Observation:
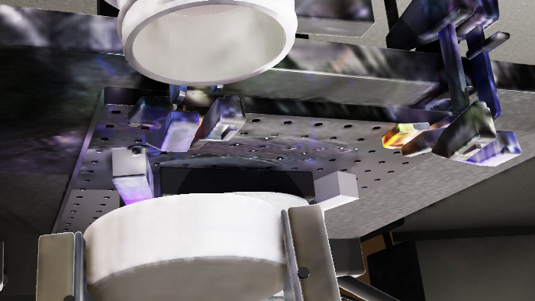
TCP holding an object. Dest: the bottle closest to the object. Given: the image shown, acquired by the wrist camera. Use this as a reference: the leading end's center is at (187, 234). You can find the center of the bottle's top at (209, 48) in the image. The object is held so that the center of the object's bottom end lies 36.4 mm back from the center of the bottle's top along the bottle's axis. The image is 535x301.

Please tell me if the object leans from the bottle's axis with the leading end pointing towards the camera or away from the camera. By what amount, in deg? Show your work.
If it were straight, the object would be seen about 76° from end-on
It's seen about 70° from end-on
Its back end leans 76 - 70 = 6° towards the camera, so its leading end points away from the camera
=> away, 6 deg

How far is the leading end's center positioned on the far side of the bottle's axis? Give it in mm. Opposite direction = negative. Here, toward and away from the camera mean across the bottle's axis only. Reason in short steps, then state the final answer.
Leading end at (187, 234), bottle at (209, 48)
Gap along the axis ≈ 36.4 mm
Pushed straight on, it lands at (173, 69)
Its miss has a component of 17.7 px away from the camera
Scale that way ≈ 2.33 px/mm
Offset = 17.7 / 2.33 = 7.6 mm
=> 7.6
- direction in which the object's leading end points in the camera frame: [-0.12, -0.89, 0.43]
